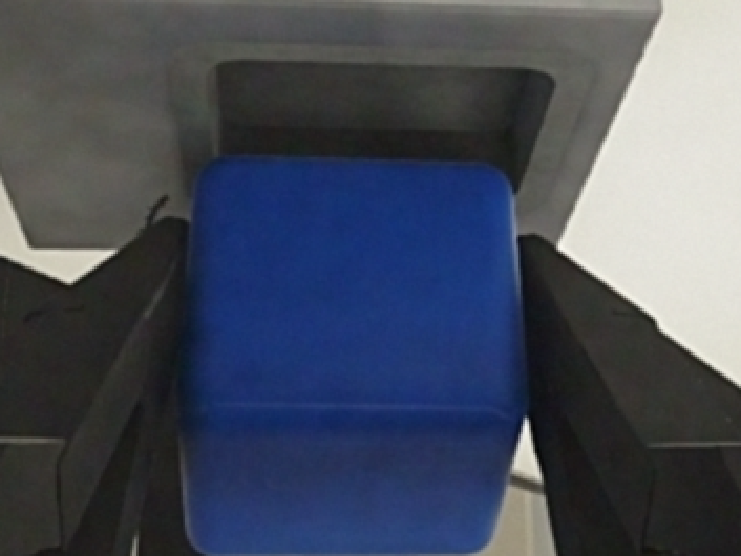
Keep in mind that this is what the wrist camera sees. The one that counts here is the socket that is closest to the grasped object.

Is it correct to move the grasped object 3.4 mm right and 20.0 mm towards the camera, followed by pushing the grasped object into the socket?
Not yet. Tilt the grasped object's rear end 15 degrees away from the camera, pivoting on its leading end. Then make that move, and guide it straight in.
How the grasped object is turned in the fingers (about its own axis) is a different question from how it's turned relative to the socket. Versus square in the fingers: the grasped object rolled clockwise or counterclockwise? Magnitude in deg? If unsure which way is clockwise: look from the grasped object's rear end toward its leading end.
clockwise, 1 degree
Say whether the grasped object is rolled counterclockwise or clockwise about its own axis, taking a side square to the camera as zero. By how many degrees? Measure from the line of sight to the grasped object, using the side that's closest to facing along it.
clockwise, 3 degrees
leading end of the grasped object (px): (349, 237)
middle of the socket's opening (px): (375, 138)
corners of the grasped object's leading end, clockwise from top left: (204, 145), (504, 154), (473, 316), (210, 312)
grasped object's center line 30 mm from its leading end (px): (348, 430)
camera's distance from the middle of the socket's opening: 20.2 cm
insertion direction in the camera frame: [-0.04, -0.91, 0.41]
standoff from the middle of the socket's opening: 5.9 mm
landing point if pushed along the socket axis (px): (349, 198)
